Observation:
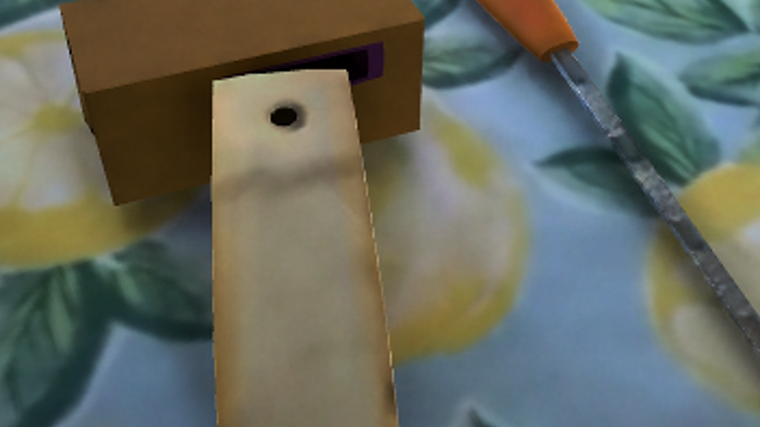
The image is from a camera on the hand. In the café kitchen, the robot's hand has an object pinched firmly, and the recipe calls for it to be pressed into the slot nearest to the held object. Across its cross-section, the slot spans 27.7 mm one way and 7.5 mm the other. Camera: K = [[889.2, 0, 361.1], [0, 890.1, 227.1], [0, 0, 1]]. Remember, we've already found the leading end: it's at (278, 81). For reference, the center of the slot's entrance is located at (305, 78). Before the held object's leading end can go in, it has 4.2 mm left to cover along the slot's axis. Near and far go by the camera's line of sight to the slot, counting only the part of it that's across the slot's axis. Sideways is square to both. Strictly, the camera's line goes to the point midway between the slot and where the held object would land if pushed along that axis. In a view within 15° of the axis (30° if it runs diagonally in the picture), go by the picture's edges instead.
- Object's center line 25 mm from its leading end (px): (287, 176)
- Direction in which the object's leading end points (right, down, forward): [-0.12, -0.78, 0.62]
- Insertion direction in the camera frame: [-0.36, -0.65, 0.67]
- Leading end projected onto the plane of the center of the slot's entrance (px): (272, 70)
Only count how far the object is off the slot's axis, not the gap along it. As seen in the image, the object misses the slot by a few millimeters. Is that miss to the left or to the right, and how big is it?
To the left, 5.0 mm
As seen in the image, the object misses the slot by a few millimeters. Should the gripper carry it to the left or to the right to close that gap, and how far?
To the right, 5.0 mm
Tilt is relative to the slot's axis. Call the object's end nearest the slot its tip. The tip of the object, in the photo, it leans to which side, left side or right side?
right
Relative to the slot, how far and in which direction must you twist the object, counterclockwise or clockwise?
Twist it 2° clockwise.
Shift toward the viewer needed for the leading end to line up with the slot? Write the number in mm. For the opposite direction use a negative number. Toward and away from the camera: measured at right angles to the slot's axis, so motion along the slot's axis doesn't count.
-5.9
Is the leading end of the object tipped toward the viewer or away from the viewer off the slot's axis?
Toward
